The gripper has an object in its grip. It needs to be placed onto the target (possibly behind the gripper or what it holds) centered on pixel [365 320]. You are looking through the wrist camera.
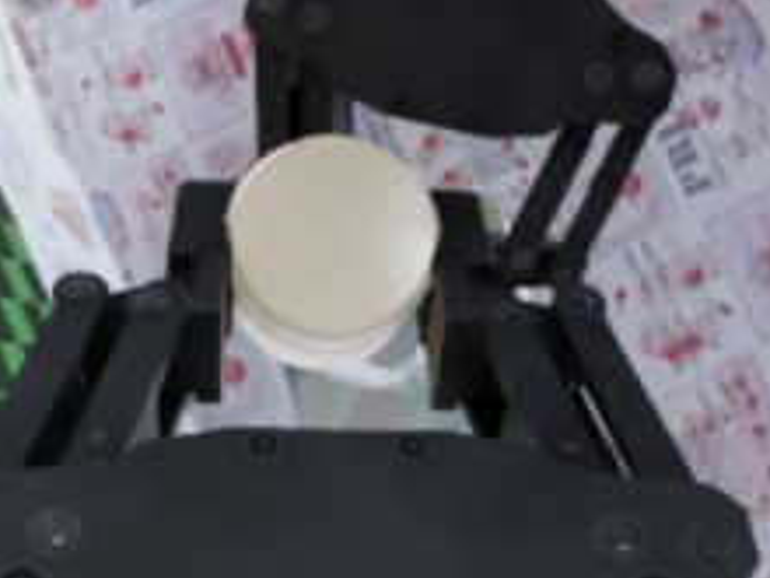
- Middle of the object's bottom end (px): [321, 280]
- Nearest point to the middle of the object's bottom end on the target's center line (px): [350, 321]
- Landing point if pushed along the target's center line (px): [337, 282]
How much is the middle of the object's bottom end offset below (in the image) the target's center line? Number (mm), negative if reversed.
-6.8
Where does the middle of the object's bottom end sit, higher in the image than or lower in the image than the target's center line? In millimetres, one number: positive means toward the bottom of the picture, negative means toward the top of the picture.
-6.8
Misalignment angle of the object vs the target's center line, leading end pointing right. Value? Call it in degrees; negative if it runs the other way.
-15.4
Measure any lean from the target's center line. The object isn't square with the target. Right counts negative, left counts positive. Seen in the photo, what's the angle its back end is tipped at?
-15.4°
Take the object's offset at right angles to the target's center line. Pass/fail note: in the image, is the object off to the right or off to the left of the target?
Off to the left
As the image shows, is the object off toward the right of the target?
No
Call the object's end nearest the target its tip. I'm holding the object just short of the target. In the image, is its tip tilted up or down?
Down
